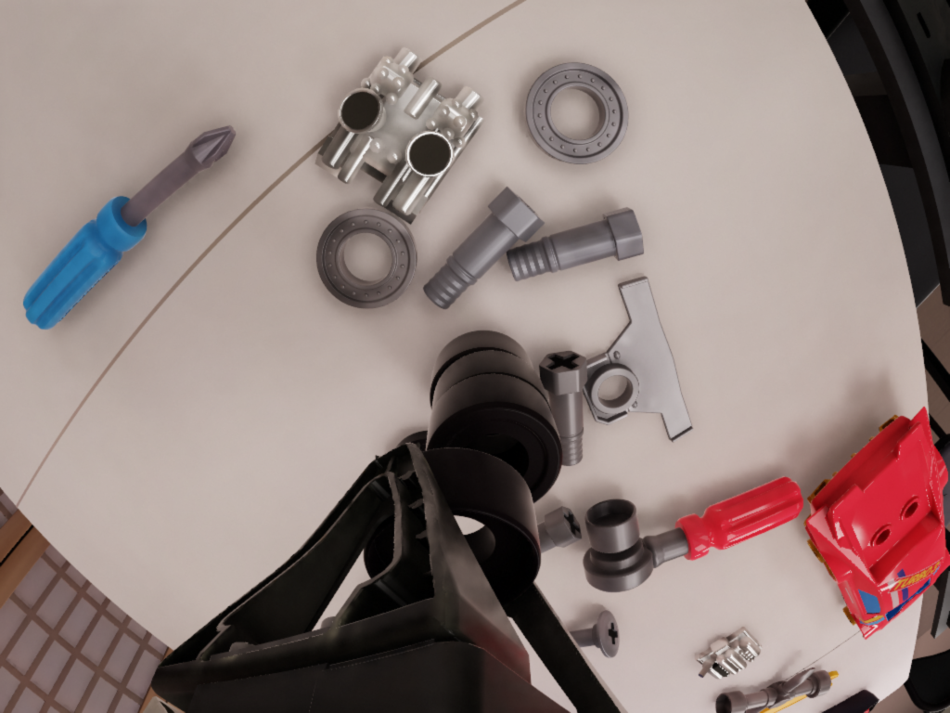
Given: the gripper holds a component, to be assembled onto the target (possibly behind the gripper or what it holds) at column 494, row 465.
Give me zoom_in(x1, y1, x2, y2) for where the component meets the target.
zoom_in(260, 280, 610, 630)
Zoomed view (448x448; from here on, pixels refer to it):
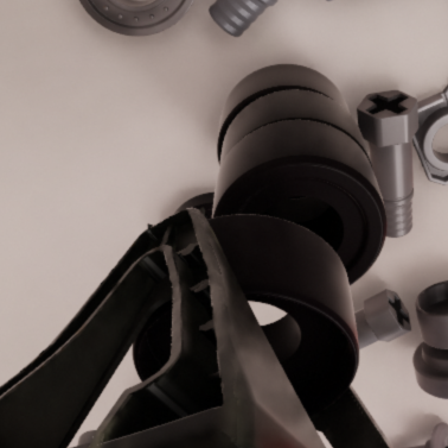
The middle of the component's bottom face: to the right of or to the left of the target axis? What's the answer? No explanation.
left
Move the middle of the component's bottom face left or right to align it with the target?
right
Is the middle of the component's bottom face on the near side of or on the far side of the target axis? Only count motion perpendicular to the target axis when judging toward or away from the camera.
near side
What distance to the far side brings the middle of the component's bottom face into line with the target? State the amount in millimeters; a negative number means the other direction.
0.8
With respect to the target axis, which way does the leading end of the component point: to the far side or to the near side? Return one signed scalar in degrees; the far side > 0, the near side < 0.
-5
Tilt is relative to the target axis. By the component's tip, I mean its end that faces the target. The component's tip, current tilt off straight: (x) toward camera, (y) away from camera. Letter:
x
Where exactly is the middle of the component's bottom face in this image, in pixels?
(247, 288)
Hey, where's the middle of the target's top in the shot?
(300, 237)
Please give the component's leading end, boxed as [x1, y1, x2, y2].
[148, 210, 346, 351]
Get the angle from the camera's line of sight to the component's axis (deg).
44°
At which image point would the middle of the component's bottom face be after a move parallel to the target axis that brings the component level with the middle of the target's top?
(248, 237)
